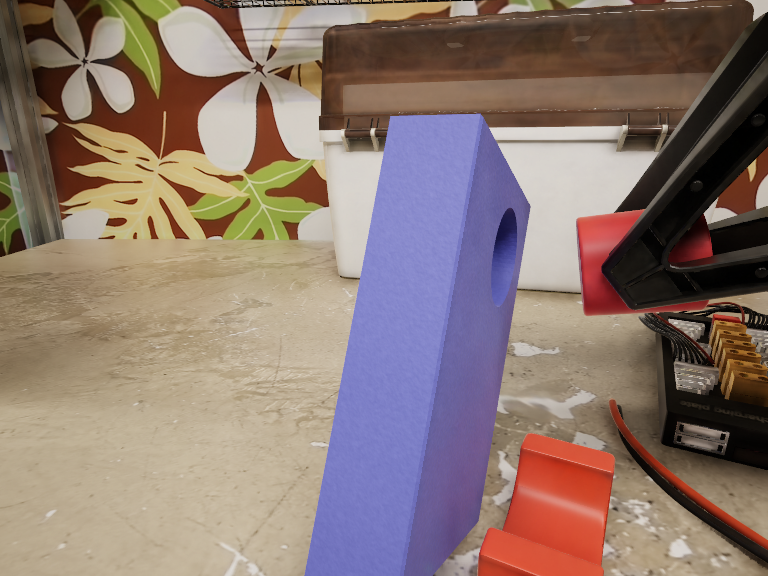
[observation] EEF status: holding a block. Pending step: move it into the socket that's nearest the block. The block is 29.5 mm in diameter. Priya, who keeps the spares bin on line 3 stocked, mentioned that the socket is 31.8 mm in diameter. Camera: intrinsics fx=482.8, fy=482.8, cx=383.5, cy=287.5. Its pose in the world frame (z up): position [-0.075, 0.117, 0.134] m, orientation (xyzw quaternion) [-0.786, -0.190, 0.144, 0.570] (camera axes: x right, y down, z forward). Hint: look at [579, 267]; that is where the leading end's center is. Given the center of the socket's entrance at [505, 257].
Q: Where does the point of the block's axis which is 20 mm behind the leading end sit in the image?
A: [655, 260]
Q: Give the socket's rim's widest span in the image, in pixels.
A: 100 px
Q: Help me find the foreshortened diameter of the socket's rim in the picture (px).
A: 23 px
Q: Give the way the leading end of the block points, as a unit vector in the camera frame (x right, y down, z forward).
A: [-0.93, 0.08, 0.36]
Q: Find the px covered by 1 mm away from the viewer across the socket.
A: 0.7
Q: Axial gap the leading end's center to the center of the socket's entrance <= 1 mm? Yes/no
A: no
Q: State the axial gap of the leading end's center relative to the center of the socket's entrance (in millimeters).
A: 22.5 mm
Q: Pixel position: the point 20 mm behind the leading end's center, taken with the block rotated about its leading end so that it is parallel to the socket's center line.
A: [656, 275]
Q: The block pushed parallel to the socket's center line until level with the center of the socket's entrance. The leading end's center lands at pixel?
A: [504, 258]
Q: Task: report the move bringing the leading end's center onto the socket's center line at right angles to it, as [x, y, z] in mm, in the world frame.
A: [0.0, 0.4, 0.2]
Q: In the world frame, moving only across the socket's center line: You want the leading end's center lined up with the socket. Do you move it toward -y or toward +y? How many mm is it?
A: +y, 0.4 mm
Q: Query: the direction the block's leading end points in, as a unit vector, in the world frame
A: [-0.97, -0.15, -0.17]
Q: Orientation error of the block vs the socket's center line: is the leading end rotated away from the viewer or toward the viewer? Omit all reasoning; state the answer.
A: toward
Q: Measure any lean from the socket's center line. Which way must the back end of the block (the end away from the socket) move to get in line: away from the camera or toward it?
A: Toward it
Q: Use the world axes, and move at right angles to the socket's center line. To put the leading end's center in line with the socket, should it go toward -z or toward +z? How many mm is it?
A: +z, 0.2 mm
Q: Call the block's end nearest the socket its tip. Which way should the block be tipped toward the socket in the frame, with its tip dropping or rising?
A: rising
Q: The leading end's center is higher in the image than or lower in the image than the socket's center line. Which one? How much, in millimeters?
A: lower, 0.3 mm
